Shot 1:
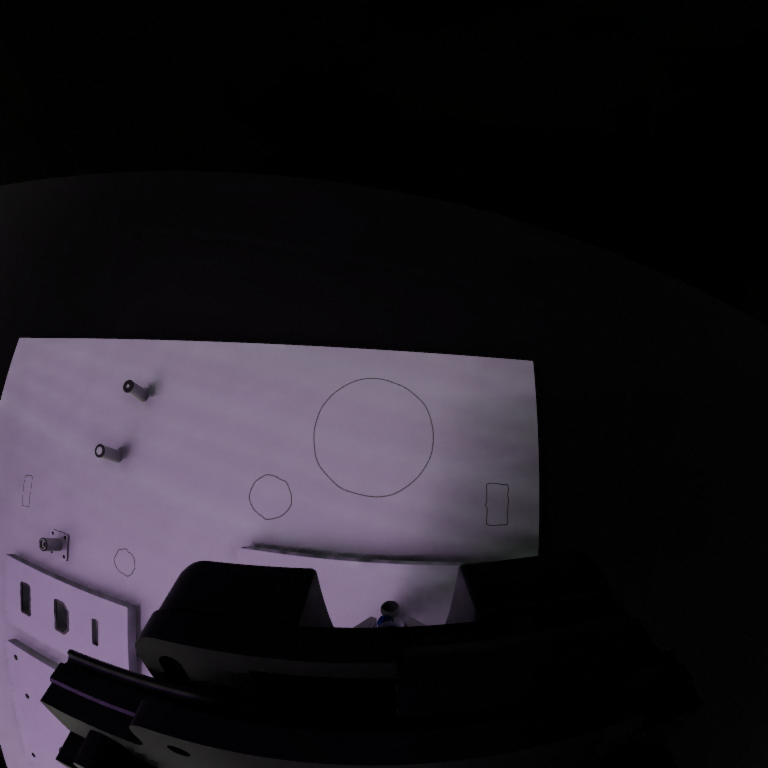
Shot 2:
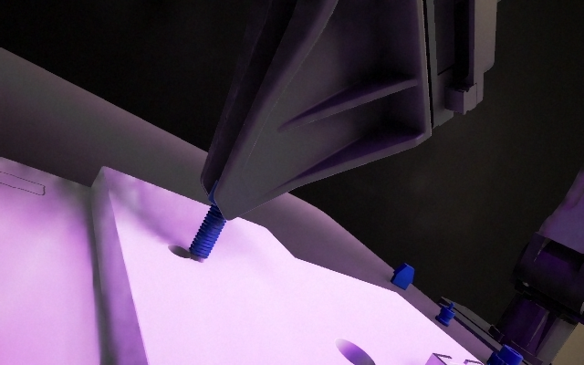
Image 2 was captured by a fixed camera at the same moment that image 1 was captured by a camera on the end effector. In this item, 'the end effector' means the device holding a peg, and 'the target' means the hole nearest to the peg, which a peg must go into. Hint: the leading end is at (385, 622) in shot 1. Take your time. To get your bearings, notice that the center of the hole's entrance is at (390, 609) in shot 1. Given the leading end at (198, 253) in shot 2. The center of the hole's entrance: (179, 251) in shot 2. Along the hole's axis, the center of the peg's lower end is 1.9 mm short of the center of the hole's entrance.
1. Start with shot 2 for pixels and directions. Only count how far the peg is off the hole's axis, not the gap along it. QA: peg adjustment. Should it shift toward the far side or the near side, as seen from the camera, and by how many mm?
Near side, 1.0 mm
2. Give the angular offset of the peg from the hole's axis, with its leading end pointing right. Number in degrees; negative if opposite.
2
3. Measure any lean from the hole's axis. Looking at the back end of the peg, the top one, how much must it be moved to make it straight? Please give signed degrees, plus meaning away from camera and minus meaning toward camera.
-2°
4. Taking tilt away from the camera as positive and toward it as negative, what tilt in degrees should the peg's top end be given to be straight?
-2°
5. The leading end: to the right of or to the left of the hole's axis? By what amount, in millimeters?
Right, 6.3 mm
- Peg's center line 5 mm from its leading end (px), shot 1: (386, 625)
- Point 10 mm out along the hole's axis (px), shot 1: (391, 614)
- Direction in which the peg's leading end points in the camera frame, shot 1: [-0.07, 0.34, 0.94]
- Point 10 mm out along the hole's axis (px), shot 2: (192, 227)
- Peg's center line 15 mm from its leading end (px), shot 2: (216, 217)
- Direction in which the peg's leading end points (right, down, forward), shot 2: [-0.46, 0.89, 0.04]
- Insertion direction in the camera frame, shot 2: [-0.49, 0.87, 0.07]
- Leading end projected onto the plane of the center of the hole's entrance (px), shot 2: (195, 257)
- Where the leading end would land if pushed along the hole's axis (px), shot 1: (385, 621)
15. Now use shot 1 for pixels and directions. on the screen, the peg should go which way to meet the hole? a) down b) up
b
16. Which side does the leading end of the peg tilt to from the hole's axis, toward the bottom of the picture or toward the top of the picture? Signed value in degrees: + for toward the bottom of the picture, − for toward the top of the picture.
0
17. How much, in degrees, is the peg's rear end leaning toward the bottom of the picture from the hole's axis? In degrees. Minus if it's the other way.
0
